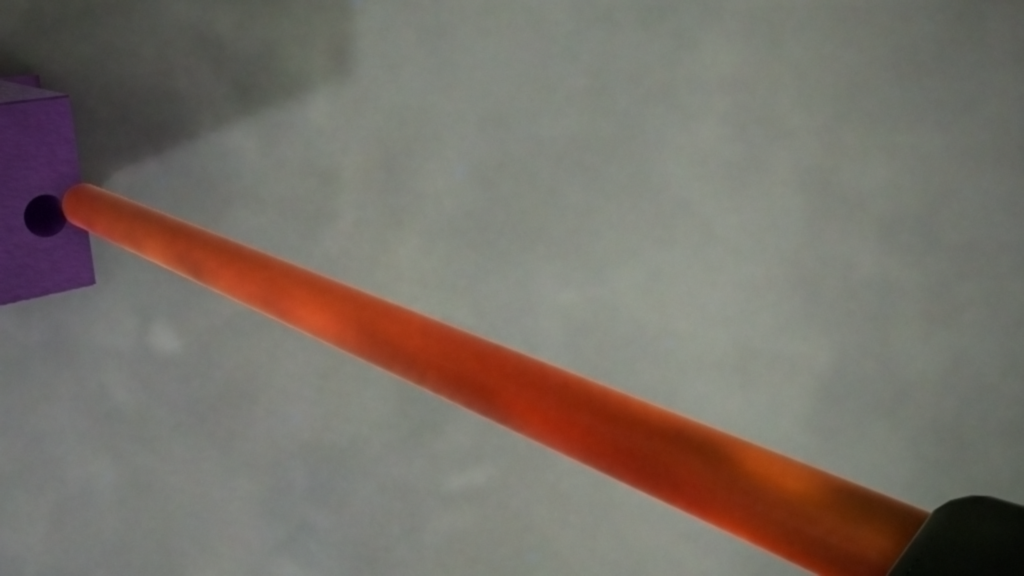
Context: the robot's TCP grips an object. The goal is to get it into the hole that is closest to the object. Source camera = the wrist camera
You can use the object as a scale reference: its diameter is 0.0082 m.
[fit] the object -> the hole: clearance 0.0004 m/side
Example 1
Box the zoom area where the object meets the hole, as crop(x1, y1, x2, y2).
crop(0, 60, 220, 280)
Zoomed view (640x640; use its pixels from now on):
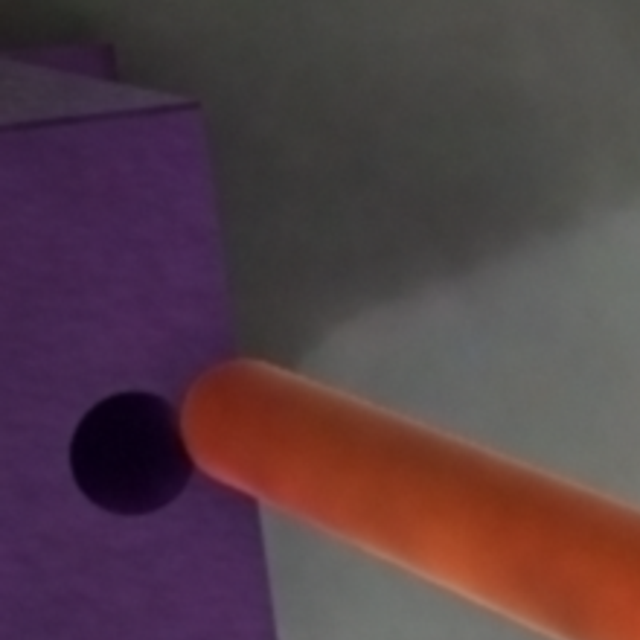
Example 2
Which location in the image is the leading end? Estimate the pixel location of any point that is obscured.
(241, 420)
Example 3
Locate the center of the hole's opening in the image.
(133, 453)
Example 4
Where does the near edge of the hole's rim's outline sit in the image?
(75, 430)
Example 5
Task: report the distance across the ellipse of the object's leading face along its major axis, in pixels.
127 px
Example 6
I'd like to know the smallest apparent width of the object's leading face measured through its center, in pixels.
122 px
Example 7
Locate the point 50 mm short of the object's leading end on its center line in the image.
(571, 562)
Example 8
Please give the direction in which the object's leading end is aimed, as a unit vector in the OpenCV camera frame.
[-0.63, -0.21, 0.75]
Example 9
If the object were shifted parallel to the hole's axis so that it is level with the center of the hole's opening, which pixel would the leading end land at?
(106, 369)
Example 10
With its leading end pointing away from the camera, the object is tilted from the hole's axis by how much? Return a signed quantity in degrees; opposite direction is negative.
1.4
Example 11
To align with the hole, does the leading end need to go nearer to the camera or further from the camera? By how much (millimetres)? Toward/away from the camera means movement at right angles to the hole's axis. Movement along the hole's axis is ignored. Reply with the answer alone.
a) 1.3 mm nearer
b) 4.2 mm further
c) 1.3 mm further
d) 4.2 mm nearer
b
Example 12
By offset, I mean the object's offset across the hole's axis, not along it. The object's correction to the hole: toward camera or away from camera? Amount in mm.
Away from camera, 4.2 mm.
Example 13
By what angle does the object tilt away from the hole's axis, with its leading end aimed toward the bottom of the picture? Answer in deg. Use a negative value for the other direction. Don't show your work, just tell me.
-1.0
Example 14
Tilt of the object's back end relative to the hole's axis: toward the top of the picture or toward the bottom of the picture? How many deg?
Down, 1.0°
